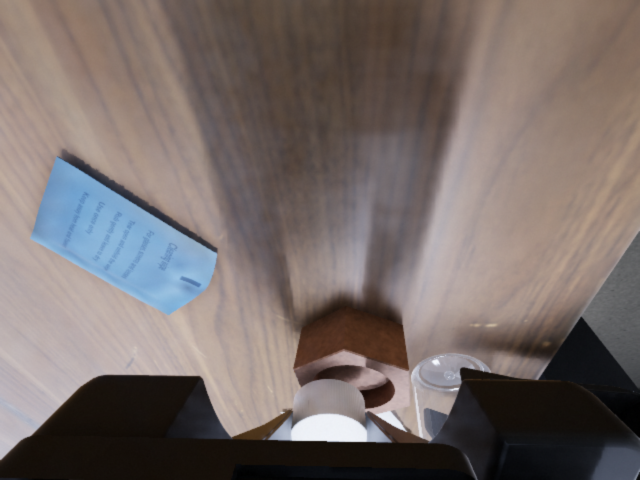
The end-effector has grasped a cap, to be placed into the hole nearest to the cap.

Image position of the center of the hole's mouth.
[352, 388]
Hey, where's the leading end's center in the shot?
[328, 403]
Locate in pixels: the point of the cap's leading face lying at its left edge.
[293, 402]
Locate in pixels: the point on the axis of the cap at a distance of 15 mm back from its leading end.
[328, 433]
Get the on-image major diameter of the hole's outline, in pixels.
83 px
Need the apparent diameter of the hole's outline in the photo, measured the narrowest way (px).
43 px
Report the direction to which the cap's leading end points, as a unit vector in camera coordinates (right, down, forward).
[0.03, -0.43, 0.90]
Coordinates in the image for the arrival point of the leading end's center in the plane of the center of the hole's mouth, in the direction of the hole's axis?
[329, 392]
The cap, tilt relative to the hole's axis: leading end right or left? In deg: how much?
Left, 6°
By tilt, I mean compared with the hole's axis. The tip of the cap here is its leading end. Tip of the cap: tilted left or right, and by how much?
Left by 6°
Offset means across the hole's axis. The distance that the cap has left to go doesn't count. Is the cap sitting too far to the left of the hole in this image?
Yes
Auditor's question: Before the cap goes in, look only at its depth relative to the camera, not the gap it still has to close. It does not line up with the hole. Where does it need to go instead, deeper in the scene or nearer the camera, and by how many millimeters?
Nearer the camera, 6 mm
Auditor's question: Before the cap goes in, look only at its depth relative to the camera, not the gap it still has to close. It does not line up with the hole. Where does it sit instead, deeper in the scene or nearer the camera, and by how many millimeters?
Deeper in the scene, 6 mm
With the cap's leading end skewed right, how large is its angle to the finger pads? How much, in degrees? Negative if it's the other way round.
0
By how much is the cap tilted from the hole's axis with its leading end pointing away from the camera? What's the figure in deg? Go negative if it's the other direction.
10
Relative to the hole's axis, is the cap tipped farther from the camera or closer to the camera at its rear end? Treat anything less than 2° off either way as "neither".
Closer
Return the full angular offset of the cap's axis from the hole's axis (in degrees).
11°
